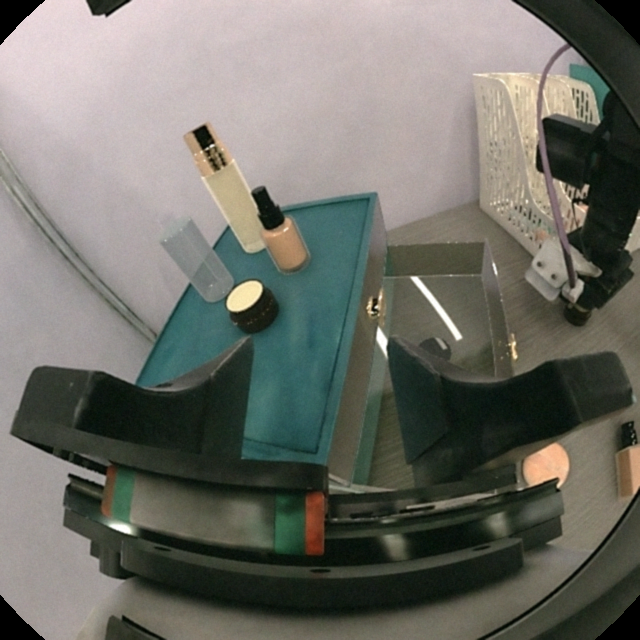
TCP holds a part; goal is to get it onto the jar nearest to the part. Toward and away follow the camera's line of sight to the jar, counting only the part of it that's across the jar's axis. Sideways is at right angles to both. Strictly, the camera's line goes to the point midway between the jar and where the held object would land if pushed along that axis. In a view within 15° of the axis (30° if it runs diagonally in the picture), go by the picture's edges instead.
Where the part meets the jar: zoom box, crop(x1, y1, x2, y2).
crop(530, 260, 630, 360)
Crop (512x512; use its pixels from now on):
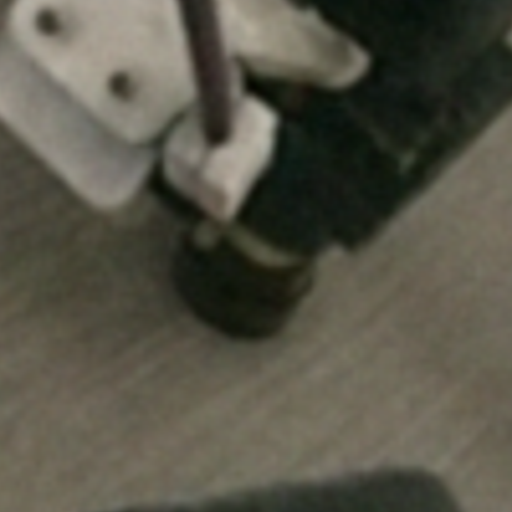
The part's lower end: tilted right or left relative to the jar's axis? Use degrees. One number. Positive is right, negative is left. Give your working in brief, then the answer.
Lower end at (278, 195)
10 mm back along its center line: (291, 169)
If it were straight, that would be at (289, 170)
The difference has a component of 1.0 px right
At about 3.39 px/mm, that's 1.0 / 3.39 = 0.3 mm
Its upper end leans asin(0.3 / 10) = 2° that way, so its lower end points left
=> -2
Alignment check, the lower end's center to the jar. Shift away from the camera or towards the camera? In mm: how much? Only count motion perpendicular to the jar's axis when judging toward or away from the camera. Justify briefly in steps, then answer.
Lower end at (278, 195), jar at (265, 214)
Gap along the axis ≈ 5.3 mm
Pushed straight on, it lands at (271, 207)
Its miss has a component of 9.3 px away from the camera
Scale that way ≈ 2.32 px/mm
Offset = 9.3 / 2.32 = 4.0 mm
=> towards, 4.0 mm
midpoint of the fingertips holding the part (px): (279, 189)
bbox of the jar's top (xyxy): [206, 160, 323, 271]
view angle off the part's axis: 54°
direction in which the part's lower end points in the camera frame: [0.23, 0.63, 0.74]
